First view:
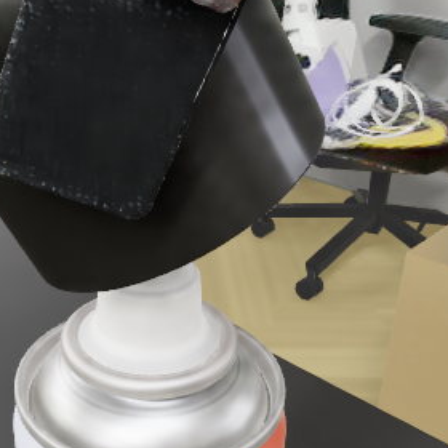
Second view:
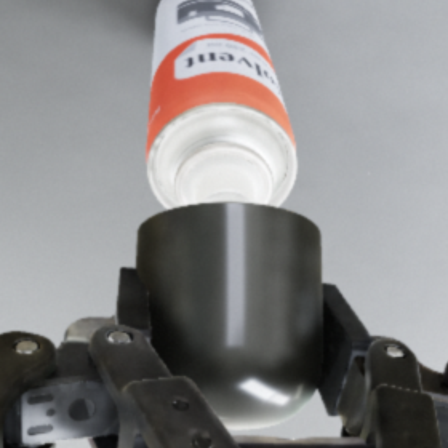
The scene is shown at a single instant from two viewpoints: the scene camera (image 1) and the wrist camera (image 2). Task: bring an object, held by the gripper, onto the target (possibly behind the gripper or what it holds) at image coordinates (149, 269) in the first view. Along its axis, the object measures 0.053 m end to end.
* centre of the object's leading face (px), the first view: [172, 186]
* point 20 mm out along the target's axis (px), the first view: [149, 160]
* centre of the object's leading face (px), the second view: [229, 237]
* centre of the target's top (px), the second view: [226, 214]
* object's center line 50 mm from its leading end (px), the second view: [225, 416]
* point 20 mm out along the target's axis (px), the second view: [229, 259]
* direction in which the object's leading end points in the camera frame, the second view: [0.06, -0.97, 0.23]
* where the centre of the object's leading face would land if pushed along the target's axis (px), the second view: [226, 204]
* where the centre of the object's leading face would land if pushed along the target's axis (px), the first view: [170, 267]
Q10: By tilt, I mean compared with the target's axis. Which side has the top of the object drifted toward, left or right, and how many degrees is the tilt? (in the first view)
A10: Left, 29°
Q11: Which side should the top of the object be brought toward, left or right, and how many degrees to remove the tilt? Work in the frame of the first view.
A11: Right, 29°
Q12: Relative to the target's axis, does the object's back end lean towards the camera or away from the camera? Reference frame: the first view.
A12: towards
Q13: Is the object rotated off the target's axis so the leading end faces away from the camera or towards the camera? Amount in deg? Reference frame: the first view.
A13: away, 3°
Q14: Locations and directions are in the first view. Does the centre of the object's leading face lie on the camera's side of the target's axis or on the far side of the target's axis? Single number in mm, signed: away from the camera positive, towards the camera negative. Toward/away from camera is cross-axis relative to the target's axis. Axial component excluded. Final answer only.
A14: 0.8
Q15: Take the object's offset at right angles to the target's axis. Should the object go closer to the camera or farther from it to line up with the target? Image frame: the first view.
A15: Closer
